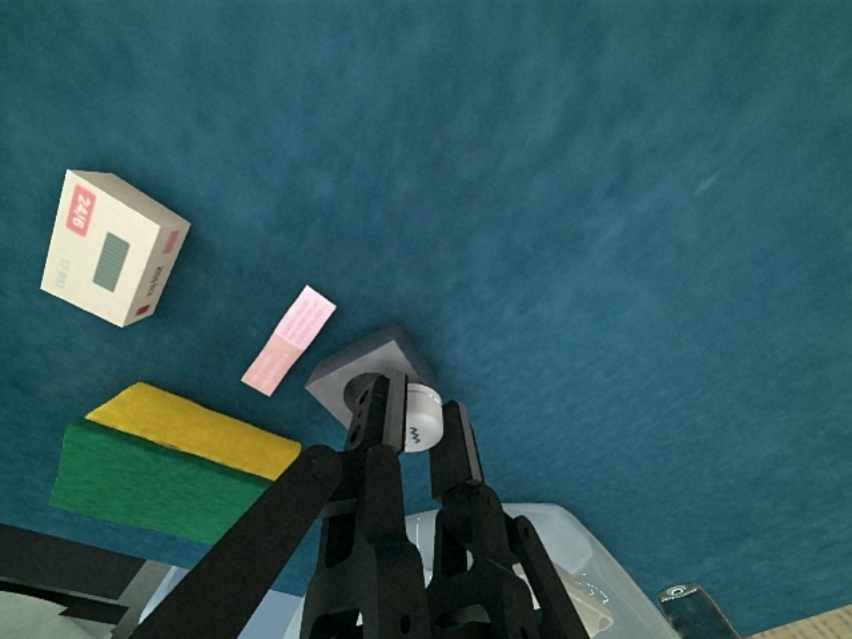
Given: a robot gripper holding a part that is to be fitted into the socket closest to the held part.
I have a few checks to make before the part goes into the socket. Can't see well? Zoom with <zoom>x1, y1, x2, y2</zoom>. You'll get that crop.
<zoom>250, 260, 500, 510</zoom>
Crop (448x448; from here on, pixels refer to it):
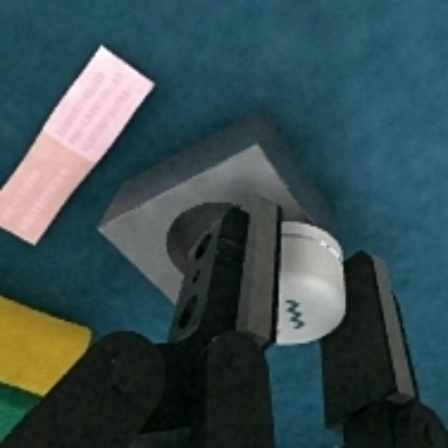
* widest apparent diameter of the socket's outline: 113 px
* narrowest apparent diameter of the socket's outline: 85 px
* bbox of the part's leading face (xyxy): [232, 221, 342, 291]
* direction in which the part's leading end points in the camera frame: [-0.01, -0.56, 0.83]
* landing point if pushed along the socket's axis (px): [287, 244]
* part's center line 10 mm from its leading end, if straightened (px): [287, 287]
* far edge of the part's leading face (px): [282, 291]

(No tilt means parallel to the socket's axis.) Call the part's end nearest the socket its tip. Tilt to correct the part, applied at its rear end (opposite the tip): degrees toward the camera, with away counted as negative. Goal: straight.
9°
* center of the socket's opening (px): [223, 246]
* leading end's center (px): [287, 259]
